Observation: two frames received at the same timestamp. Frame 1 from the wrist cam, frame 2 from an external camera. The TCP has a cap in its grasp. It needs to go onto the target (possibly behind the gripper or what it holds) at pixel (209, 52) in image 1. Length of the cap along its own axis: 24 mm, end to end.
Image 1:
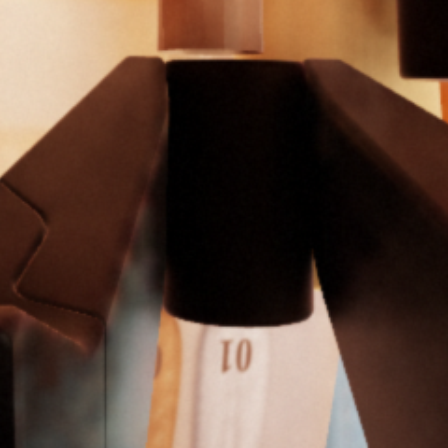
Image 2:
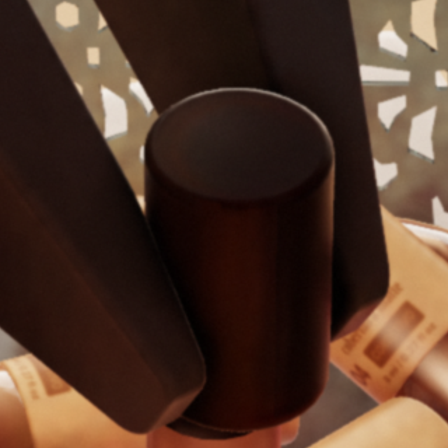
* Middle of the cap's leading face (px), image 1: (233, 61)
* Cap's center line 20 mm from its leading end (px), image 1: (237, 270)
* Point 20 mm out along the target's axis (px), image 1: (212, 261)
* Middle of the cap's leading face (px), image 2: (238, 372)
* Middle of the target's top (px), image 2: (214, 393)
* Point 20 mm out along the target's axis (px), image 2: (216, 202)
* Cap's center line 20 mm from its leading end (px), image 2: (243, 183)
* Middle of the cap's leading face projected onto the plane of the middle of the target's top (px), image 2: (237, 380)
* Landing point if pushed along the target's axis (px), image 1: (233, 52)

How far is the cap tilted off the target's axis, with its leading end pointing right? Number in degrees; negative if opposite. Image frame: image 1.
0

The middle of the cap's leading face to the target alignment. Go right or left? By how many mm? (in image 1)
Left, 2.5 mm

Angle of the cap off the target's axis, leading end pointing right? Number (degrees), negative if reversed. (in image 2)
0
